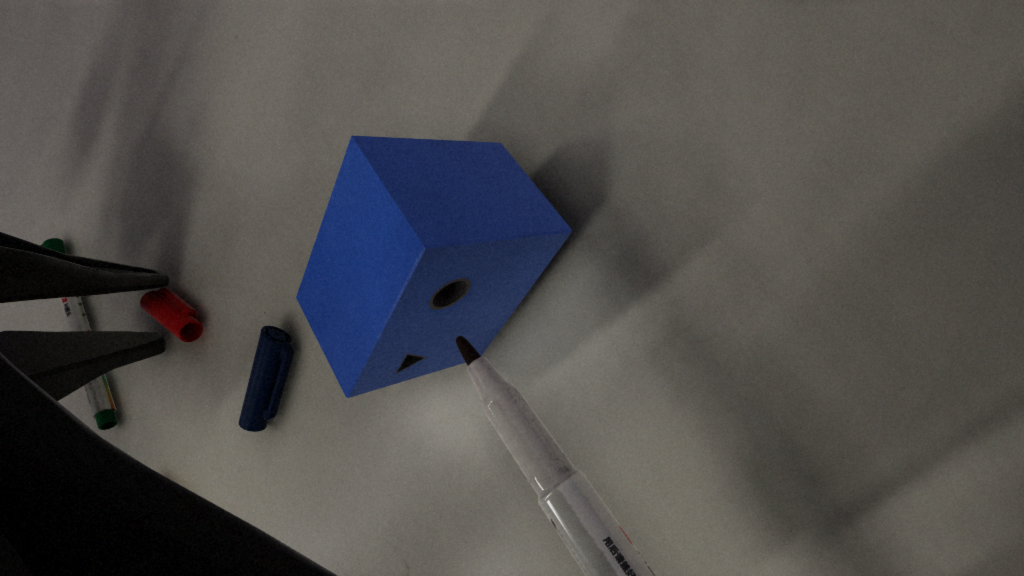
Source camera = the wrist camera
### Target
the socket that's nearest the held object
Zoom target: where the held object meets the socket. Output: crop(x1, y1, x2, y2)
crop(270, 240, 530, 500)
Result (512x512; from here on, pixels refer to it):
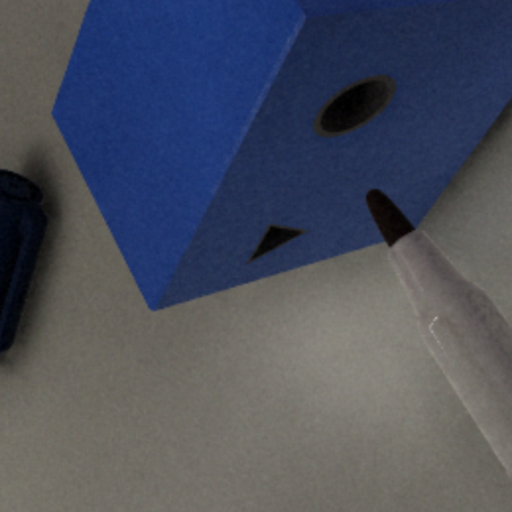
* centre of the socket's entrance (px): (355, 106)
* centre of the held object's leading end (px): (370, 191)
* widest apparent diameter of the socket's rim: 79 px
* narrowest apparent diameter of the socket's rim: 35 px
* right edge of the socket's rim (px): (388, 85)
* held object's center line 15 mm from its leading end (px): (448, 305)
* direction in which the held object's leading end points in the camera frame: [-0.57, -0.75, 0.34]
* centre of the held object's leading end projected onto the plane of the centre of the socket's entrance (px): (317, 108)
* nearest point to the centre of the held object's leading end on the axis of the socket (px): (407, 186)
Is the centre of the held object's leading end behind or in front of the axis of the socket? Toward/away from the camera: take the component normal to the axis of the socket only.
in front
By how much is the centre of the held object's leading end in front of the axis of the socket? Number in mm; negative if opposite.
5
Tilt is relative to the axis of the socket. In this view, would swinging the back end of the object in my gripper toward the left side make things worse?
No
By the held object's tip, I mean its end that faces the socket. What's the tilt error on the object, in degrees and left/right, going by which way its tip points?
2° left
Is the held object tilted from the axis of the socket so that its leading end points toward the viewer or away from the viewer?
toward
